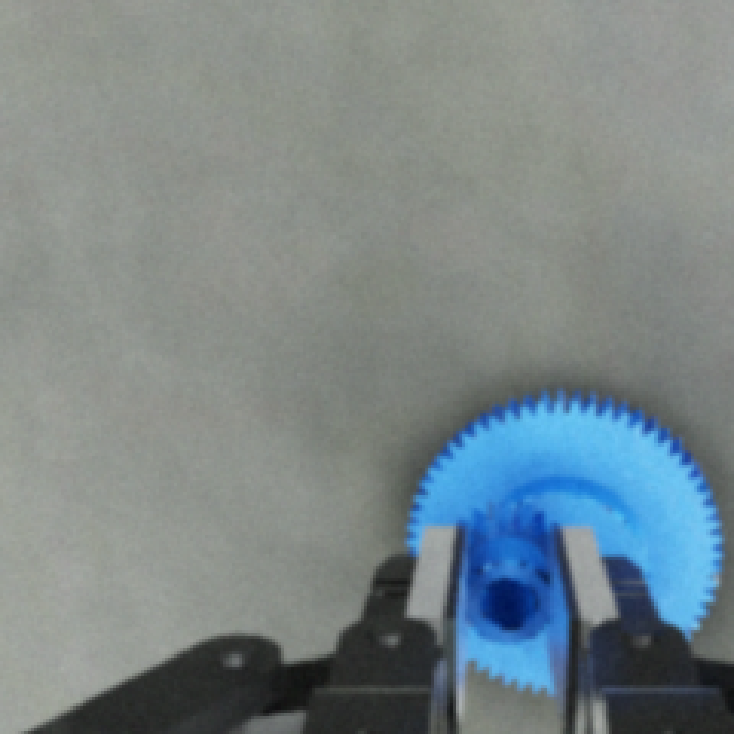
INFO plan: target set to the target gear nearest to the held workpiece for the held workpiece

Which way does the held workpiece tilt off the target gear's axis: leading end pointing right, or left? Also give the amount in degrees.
Left, 7.3°
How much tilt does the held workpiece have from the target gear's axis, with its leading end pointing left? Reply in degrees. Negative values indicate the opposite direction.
7.3
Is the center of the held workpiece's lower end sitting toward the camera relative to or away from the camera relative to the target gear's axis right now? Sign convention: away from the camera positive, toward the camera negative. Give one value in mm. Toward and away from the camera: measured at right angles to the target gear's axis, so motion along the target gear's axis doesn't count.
-3.5
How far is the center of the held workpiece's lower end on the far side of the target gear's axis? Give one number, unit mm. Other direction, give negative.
-3.5
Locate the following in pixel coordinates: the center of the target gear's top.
(560, 578)
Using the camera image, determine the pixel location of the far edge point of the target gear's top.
(543, 656)
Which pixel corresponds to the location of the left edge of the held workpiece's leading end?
(445, 546)
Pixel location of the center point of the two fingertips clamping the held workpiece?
(508, 599)
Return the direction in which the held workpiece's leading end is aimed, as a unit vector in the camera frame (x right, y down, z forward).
[-0.03, -0.29, 0.96]
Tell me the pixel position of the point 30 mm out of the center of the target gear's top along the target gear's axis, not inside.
(550, 654)
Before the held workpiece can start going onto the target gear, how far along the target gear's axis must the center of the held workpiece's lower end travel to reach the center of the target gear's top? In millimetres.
2.6 mm
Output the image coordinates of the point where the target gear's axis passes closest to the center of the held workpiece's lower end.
(559, 584)
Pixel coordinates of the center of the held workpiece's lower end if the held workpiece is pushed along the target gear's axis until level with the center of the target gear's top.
(507, 550)
